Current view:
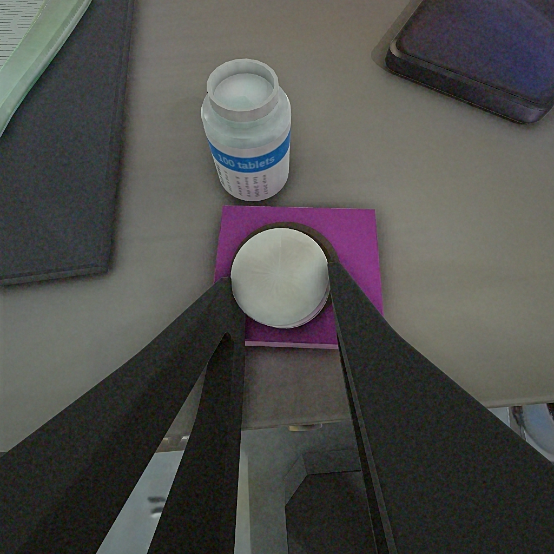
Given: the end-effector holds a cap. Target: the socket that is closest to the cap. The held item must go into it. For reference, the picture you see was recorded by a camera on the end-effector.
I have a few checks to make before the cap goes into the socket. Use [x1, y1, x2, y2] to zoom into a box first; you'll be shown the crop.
[160, 190, 370, 400]
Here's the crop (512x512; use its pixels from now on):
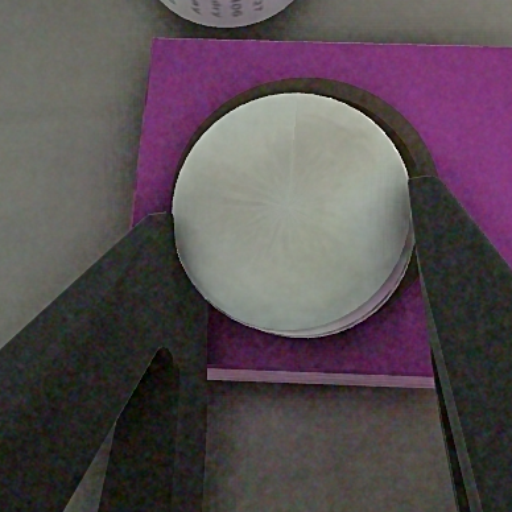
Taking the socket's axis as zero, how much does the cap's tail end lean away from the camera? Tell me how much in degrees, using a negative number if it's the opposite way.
-8
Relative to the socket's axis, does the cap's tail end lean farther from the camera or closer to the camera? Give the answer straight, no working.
closer
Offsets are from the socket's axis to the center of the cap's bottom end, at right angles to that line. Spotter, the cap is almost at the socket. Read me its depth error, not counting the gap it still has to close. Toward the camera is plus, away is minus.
+5 mm
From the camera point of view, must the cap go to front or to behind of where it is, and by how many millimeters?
To behind, 5 mm
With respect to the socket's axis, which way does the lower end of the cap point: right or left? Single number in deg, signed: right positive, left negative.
8
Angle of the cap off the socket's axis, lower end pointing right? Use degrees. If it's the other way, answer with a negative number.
8
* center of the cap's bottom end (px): (303, 226)
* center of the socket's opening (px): (305, 196)
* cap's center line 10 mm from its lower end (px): (290, 210)
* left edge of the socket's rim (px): (189, 193)
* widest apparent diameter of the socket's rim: 233 px
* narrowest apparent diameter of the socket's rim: 218 px
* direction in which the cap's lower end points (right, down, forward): [0.17, 0.19, 0.97]
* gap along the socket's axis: 3 mm
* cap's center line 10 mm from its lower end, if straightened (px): (304, 198)
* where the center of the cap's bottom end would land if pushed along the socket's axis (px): (303, 233)
